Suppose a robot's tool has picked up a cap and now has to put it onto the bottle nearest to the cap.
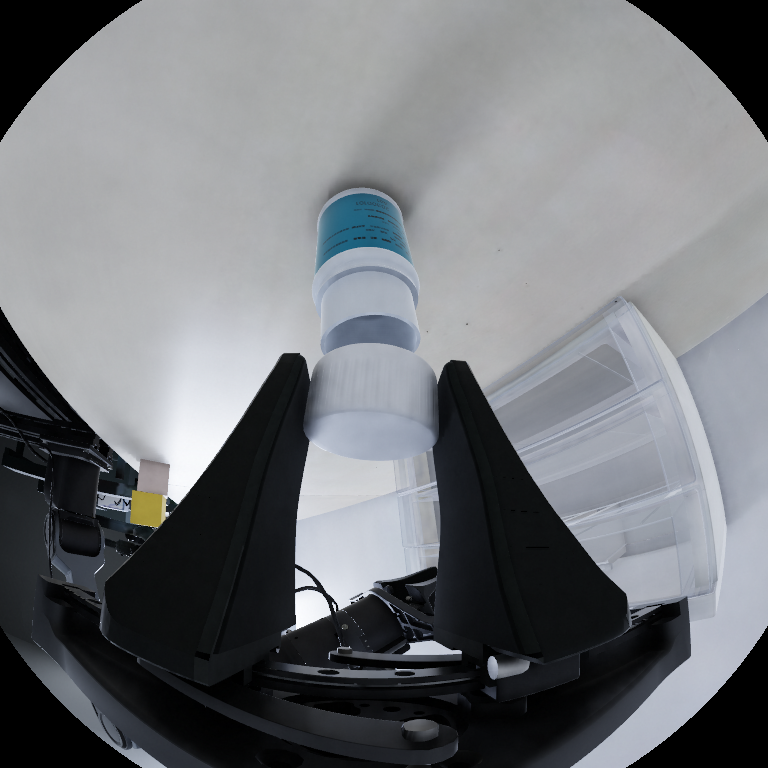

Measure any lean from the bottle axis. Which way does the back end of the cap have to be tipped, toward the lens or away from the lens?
Away from the lens

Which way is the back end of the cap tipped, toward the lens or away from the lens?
Toward the lens

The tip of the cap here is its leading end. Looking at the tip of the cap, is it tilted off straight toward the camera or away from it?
Away

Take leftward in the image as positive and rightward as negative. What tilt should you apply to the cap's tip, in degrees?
8°

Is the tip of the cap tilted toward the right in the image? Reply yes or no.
yes

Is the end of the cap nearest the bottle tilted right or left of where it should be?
right
